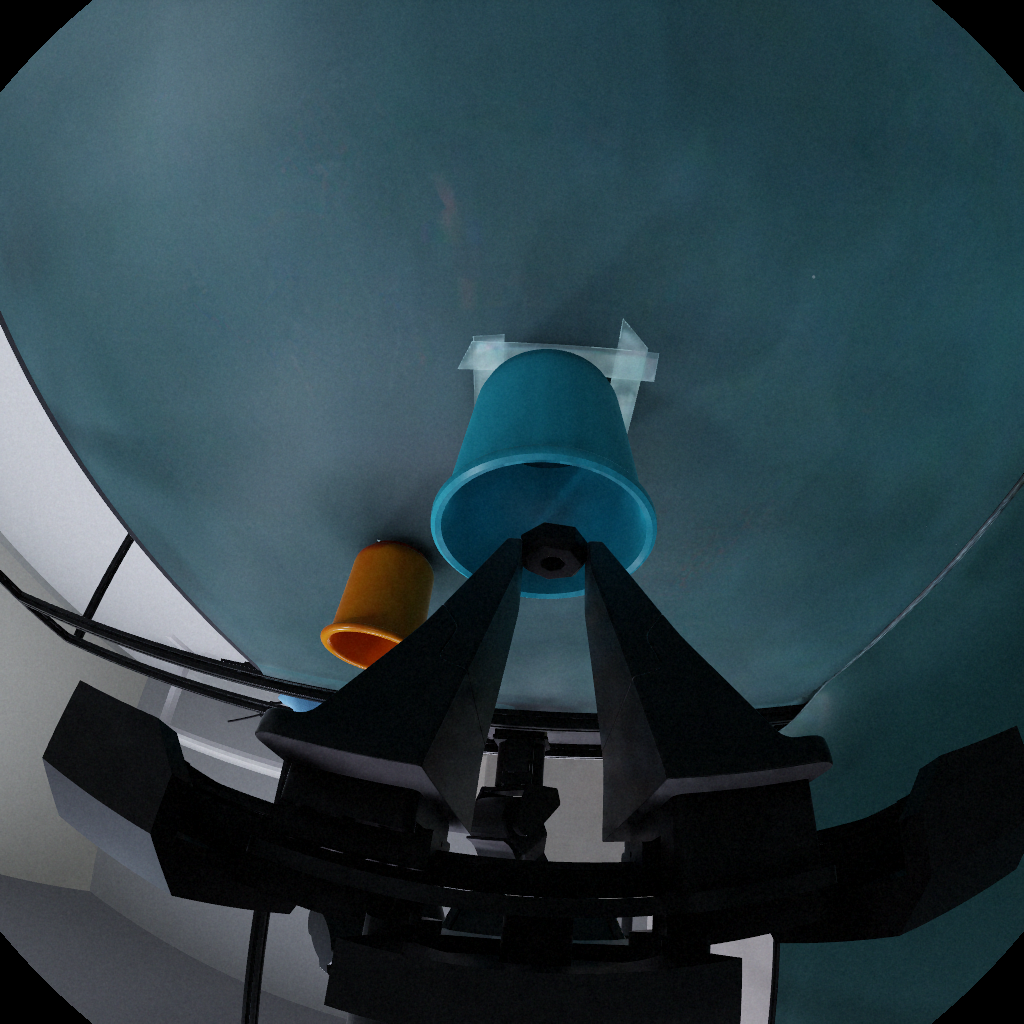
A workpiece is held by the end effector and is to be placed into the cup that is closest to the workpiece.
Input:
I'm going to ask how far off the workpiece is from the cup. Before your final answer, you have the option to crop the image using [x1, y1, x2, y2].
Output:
[370, 230, 860, 720]
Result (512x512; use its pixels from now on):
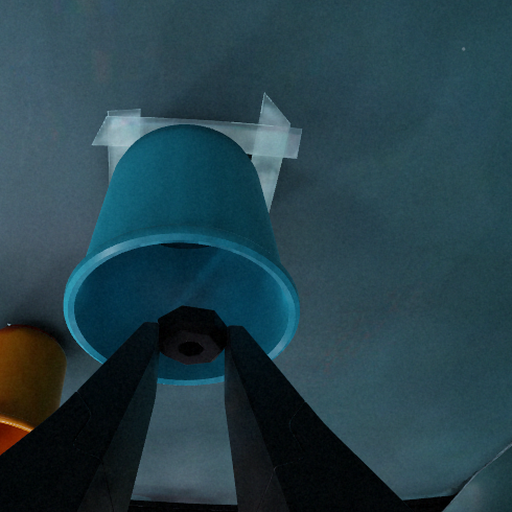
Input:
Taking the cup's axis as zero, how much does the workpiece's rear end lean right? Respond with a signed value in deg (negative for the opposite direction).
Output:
-2
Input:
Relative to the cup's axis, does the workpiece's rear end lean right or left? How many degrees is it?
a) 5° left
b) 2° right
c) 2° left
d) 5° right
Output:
c
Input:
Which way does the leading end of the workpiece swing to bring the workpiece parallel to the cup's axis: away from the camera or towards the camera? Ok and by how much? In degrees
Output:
0°
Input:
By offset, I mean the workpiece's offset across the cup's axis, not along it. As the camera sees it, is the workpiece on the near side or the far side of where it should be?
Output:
the near side
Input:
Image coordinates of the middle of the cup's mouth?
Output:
[181, 325]
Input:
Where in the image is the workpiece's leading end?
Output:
[192, 327]
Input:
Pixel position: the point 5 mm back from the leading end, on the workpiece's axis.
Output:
[191, 342]
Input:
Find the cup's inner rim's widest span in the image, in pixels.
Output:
219
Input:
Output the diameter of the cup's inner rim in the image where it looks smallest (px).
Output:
140
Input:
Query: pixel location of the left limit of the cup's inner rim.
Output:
[72, 322]
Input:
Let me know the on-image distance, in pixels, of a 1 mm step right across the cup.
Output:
3.5
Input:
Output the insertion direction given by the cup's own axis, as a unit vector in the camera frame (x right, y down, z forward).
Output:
[0.08, -0.74, 0.66]
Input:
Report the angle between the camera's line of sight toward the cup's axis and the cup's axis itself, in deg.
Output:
52
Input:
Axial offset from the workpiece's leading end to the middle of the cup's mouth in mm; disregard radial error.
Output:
8.1 mm
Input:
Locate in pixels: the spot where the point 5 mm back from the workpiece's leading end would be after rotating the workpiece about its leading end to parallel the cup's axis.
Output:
[192, 342]
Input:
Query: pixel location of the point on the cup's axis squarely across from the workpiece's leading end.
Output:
[180, 349]
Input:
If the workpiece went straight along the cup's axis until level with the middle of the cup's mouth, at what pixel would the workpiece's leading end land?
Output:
[193, 303]
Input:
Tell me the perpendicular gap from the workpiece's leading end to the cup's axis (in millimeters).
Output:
10.4
